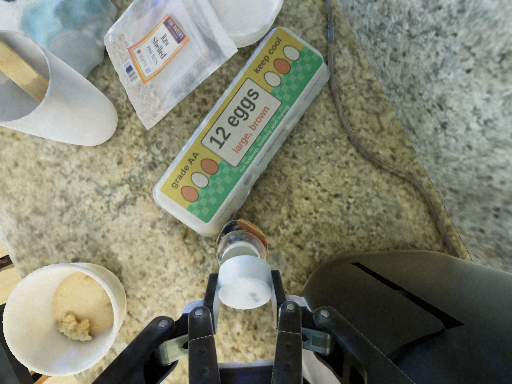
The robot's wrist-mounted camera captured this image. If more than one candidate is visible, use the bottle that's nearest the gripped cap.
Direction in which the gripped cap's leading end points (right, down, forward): [-0.04, -0.55, 0.83]
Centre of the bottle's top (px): [240, 266]
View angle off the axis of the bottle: 18°
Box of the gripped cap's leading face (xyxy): [219, 255, 271, 288]
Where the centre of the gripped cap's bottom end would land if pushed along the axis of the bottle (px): [245, 266]
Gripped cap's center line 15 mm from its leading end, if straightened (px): [245, 279]

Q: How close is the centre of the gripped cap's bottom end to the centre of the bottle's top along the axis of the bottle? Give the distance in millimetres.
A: Can't tell exactly from this far: about 7 to 28 mm. A closer look would help.

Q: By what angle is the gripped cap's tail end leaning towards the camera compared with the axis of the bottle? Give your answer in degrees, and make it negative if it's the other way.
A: -34

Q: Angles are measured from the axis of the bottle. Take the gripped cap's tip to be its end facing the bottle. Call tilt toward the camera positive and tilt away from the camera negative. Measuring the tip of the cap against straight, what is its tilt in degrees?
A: +34°
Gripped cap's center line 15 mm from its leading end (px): [245, 290]
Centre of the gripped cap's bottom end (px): [245, 272]
